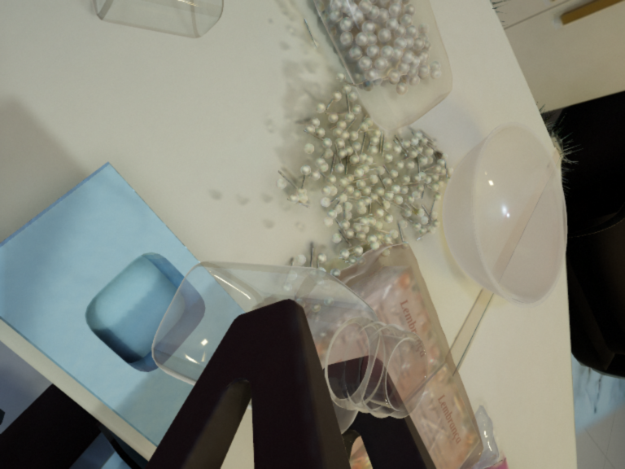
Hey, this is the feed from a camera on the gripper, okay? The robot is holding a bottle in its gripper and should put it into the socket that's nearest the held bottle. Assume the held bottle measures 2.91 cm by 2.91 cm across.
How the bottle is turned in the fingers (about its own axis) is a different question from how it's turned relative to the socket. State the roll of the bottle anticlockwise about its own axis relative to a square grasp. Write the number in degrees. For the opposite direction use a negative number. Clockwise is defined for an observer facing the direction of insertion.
0

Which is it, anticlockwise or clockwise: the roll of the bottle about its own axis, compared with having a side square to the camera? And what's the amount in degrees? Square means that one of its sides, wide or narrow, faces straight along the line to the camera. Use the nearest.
Clockwise, 11°
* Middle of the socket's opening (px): (150, 311)
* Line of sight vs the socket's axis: 19°
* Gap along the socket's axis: 37.2 mm

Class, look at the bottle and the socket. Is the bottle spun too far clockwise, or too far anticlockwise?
anticlockwise

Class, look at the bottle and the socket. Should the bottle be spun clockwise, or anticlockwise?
clockwise
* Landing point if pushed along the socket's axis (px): (159, 315)
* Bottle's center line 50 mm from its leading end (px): (364, 364)

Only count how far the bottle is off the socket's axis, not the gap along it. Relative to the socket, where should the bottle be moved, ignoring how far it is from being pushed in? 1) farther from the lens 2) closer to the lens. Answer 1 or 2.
2
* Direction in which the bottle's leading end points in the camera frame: [-0.72, 0.00, 0.69]

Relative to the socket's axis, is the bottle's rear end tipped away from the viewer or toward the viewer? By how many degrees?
Away, 9°

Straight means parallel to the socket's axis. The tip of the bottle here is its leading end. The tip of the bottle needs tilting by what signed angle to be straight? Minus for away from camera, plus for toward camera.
-9°
